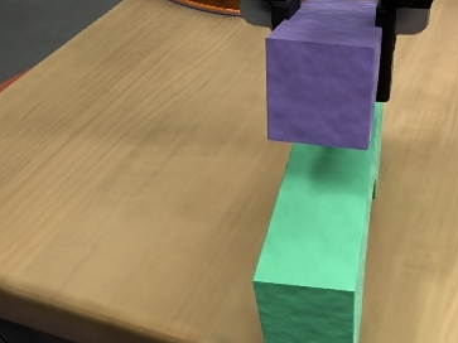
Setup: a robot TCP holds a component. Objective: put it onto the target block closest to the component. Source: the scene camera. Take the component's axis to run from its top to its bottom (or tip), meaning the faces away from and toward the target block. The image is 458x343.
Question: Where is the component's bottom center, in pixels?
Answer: (333, 106)
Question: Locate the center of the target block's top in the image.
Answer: (333, 145)
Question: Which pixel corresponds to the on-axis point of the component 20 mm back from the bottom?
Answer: (335, 60)
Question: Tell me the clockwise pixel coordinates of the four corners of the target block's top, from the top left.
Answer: (319, 52), (387, 58), (356, 292), (250, 281)
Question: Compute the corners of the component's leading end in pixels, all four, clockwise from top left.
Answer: (307, 74), (383, 81), (368, 150), (266, 139)
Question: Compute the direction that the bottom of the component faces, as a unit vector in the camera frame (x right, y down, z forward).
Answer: [-0.06, 0.88, 0.47]
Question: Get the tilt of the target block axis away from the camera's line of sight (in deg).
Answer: 48
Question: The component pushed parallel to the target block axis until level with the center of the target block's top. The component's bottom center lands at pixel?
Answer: (333, 145)
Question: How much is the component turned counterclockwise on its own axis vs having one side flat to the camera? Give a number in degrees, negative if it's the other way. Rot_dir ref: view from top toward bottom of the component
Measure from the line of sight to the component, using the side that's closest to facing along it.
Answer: -8
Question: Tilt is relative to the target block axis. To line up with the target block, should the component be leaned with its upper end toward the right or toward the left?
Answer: Its upper end should be leaned toward the left.
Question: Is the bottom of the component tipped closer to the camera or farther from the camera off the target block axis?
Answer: closer
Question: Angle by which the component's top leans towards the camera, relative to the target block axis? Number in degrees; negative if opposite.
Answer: -15
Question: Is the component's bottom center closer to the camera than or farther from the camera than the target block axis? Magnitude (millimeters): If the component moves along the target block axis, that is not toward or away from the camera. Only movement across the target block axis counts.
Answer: 0.1 mm farther
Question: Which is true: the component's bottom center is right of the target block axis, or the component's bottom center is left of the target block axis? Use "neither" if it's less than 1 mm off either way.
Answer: neither
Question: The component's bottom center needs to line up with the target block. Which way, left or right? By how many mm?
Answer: 0.1 mm left
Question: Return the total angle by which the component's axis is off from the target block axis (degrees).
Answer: 15
